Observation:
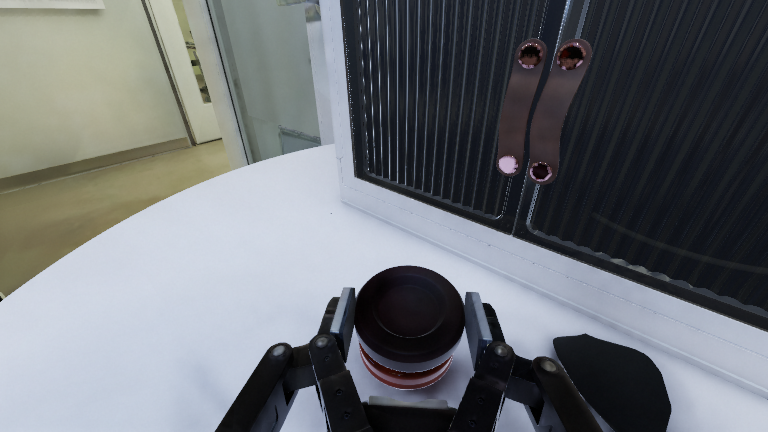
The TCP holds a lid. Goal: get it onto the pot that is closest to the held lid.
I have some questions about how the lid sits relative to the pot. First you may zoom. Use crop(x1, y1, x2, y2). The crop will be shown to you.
crop(340, 232, 540, 432)
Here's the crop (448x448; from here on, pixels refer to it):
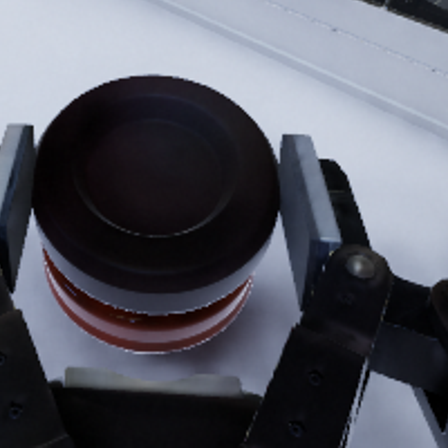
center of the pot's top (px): (148, 220)
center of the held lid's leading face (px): (153, 197)
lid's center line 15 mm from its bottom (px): (153, 163)
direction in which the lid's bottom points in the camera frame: [0.04, 0.79, 0.61]
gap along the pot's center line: 18.7 mm
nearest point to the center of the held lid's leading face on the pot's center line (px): (149, 177)
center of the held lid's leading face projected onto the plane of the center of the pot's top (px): (151, 240)

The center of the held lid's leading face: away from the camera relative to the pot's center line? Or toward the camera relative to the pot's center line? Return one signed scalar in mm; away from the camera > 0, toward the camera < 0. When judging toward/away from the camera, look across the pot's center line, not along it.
-6.9

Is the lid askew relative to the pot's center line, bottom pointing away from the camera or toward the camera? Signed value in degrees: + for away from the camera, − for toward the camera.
6
